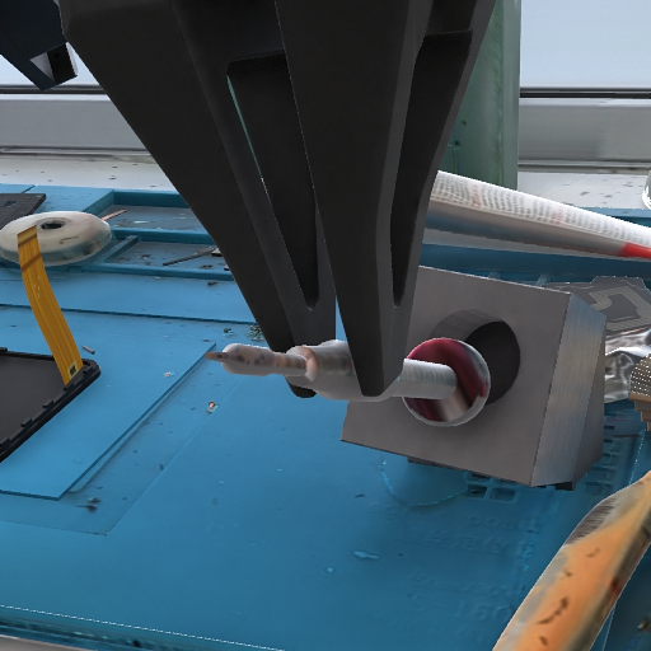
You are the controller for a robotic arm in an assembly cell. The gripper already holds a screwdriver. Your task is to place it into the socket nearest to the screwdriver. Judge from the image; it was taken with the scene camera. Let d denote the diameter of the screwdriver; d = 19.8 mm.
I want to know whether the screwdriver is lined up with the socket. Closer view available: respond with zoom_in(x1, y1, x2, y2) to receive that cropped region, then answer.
zoom_in(360, 260, 630, 530)
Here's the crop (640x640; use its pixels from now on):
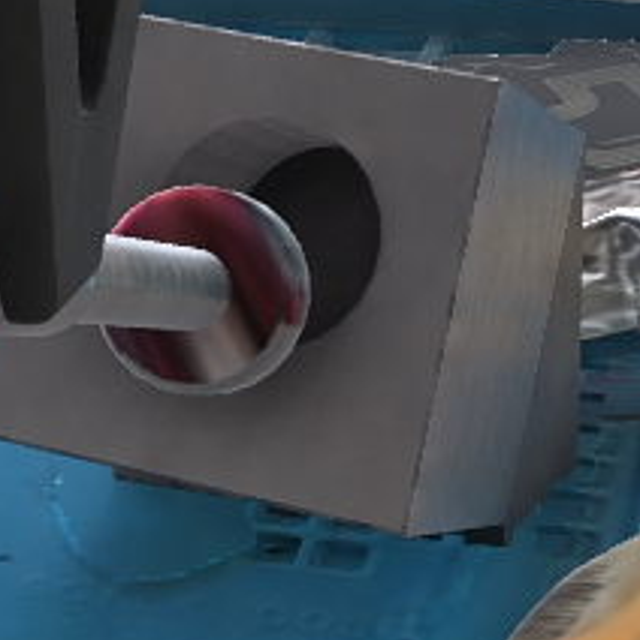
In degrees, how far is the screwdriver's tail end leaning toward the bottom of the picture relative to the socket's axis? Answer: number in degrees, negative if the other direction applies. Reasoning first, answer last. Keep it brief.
Leading end at (211, 291)
30 mm back along its center line: (121, 281)
If it were straight, that would be at (120, 275)
The difference has a component of 6.4 px toward the bottom of the picture
At about 11.38 px/mm, that's 6.4 / 11.38 = 0.6 mm
Its tail end leans asin(0.6 / 30) = 1° that way, so its leading end points toward the top of the picture
Answer: +1
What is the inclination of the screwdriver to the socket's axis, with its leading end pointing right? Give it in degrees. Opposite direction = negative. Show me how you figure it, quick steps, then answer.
Leading end at (211, 291)
30 mm back along its center line: (121, 281)
If it were straight, that would be at (120, 275)
The difference has a component of 1.1 px right
At about 10.97 px/mm, that's 1.1 / 10.97 = 0.1 mm
Its tail end leans asin(0.1 / 30) = 0° that way
Answer: 0
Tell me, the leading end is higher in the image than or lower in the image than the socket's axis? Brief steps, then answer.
Leading end at (211, 291), socket at (264, 233)
Gap along the axis ≈ 5.0 mm
Pushed straight in, it lands at (224, 294)
Its miss has a component of 59.8 px toward the bottom of the picture
Scale that way ≈ 10.13 px/mm
Offset = 59.8 / 10.13 = 5.9 mm
Answer: Lower
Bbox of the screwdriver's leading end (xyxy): [112, 189, 312, 394]
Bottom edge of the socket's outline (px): (266, 351)
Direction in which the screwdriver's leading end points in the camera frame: [0.35, 0.07, 0.93]
